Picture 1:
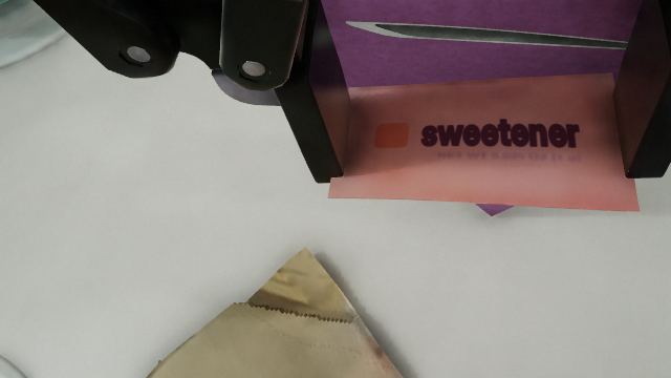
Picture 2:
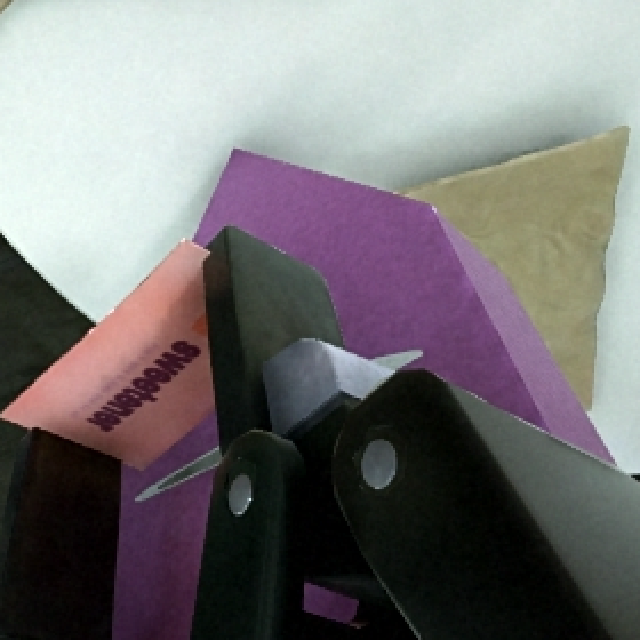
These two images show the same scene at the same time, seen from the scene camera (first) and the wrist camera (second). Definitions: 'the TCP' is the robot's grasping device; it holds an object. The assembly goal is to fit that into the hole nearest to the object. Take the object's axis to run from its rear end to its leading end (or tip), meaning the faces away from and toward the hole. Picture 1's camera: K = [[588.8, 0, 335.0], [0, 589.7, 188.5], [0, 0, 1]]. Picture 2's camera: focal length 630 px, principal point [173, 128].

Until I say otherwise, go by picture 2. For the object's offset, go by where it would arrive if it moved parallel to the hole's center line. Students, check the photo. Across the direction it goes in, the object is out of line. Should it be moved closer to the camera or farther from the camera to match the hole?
Farther
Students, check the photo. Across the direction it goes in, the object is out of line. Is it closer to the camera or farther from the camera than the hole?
Closer
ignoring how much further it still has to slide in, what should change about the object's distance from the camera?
make it farther
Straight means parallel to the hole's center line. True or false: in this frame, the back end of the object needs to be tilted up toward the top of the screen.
True
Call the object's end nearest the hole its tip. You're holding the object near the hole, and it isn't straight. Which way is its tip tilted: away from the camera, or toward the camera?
toward
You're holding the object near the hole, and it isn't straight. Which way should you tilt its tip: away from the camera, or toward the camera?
away
